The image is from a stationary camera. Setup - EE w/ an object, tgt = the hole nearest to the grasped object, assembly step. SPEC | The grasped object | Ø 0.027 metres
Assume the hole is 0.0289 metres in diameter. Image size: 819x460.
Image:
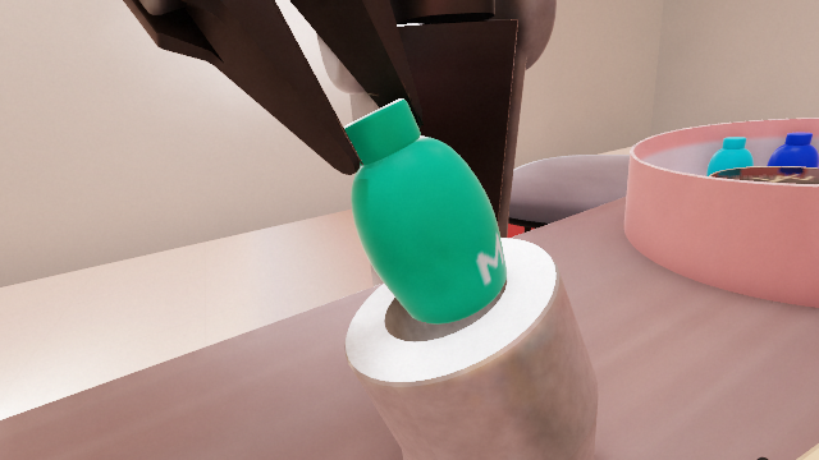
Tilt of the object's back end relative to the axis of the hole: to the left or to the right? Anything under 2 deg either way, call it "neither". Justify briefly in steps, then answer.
Leading end at x=457, y=290
30 mm back along its center line: x=397, y=166
If it were straight, that would be at x=399, y=165
The difference has a component of 1.7 px to the left
At about 5.19 px/mm, that's 1.7 / 5.19 = 0.3 mm
Its back end leans asin(0.3 / 30) = 1° that way, so its leading end points to the right
Answer: neither
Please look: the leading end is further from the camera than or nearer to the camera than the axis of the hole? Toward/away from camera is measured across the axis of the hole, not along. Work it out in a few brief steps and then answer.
Leading end at x=457, y=290, hole at x=443, y=295
Gap along the axis ≈ 0.2 mm
Pushed straight in, it lands at x=457, y=291
Its miss has a component of 2.3 px nearer to the camera
Scale that way ≈ 2.27 px/mm
Offset = 2.3 / 2.27 = 1.0 mm
Answer: Nearer
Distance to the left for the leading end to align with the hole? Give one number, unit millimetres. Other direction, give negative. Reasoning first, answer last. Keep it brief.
Leading end at x=457, y=290, hole at x=443, y=295
Gap along the axis ≈ 0.2 mm
Pushed straight in, it lands at x=457, y=291
Its miss has a component of 14.6 px to the right
Scale that way ≈ 4.54 px/mm
Offset = 14.6 / 4.54 = 3.2 mm
Answer: 3.2
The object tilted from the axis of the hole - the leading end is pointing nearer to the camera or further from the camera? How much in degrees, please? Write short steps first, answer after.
Leading end at x=457, y=290
30 mm back along its center line: x=397, y=166
If it were straight, that would be at x=399, y=165
The difference has a component of 0.3 px nearer to the camera
At about 0.76 px/mm, that's 0.3 / 0.76 = 0.4 mm
Its back end leans asin(0.4 / 30) = 1° that way, so its leading end points further from the camera
Answer: Further, 1 deg
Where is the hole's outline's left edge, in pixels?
x=384, y=322
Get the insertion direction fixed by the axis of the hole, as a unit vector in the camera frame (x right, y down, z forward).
[0.41, 0.86, 0.31]
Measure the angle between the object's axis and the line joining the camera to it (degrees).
60 deg
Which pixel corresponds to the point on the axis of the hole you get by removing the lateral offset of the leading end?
x=442, y=294
